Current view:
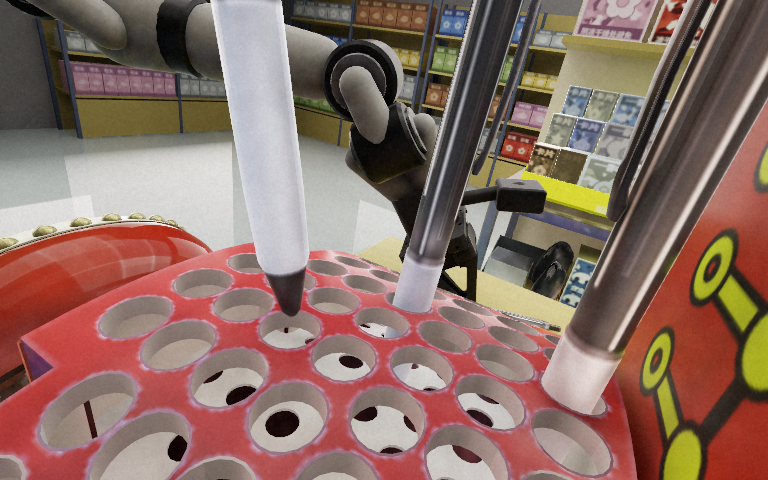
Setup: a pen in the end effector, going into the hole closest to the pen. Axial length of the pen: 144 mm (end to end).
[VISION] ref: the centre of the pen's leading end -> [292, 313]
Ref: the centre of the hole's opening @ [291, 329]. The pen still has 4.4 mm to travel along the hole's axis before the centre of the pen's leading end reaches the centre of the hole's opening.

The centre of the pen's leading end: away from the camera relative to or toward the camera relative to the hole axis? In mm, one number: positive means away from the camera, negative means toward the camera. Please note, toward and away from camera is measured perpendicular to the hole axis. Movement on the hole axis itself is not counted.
-0.2
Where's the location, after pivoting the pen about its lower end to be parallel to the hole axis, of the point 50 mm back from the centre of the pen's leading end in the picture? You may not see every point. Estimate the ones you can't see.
[309, 60]
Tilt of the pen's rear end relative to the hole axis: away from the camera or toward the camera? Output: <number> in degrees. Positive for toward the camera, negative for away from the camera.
-4
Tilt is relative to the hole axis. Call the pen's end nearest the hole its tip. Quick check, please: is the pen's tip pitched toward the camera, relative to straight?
Yes
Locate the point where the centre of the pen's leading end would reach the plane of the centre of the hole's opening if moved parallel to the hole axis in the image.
[291, 329]
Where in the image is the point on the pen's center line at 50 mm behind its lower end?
[254, 57]
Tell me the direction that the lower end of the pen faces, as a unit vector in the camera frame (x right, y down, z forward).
[0.03, 0.92, 0.39]
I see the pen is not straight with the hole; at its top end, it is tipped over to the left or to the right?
It is tipped to the left.
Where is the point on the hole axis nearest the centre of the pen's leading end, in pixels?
[292, 312]
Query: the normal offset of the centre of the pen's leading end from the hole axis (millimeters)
0.2 mm
